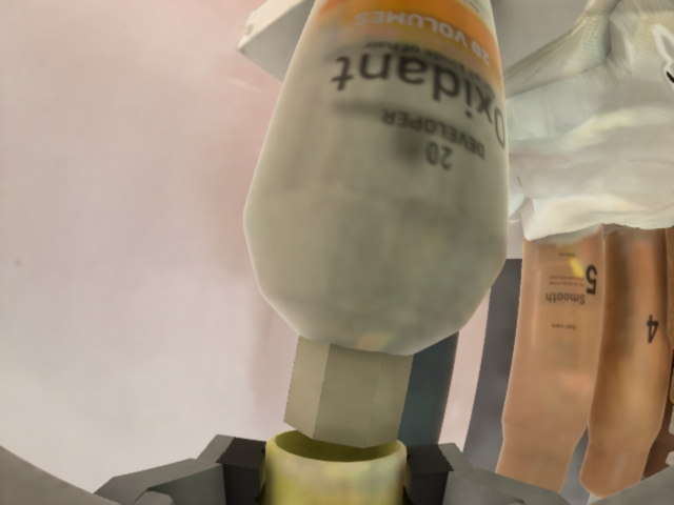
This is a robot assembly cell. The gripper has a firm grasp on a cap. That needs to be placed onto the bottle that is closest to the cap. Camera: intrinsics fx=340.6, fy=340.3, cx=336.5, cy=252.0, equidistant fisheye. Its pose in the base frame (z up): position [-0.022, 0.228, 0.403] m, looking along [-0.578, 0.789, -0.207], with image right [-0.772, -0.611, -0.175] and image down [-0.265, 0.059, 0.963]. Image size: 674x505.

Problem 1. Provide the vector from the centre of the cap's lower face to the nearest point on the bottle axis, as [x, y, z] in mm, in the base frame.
[-1.3, 1.0, 0.0]
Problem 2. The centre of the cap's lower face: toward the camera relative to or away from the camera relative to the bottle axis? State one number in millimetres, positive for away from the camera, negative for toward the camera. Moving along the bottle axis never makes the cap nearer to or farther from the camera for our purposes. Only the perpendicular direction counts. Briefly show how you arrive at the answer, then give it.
Leading end at (336, 442), bottle at (340, 426)
Gap along the axis ≈ 3.8 mm
Pushed straight on, it lands at (339, 428)
Its miss has a component of 1.9 px toward the camera
Scale that way ≈ 1.16 px/mm
Offset = 1.9 / 1.16 = 1.6 mm
Answer: -1.6
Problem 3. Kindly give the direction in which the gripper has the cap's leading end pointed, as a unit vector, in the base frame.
[0.06, 0.13, -0.99]
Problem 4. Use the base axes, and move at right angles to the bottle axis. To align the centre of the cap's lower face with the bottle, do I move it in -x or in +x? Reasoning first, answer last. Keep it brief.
Move right ≈ 0.3 mm, along [-0.74, -0.67, 0.00]
Move away from the camera ≈ 1.6 mm, along [-0.67, 0.74, 0.00]
x: 0.3 × -0.74 + 1.6 × -0.67 = -1.3 mm
Answer: -x
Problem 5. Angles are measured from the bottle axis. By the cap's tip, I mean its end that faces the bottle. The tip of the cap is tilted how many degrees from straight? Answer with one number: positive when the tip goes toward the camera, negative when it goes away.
-3°
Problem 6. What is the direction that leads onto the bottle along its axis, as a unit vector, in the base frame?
[0.00, 0.00, -1.00]
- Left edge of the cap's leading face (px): (267, 436)
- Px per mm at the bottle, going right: 4.1
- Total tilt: 8°
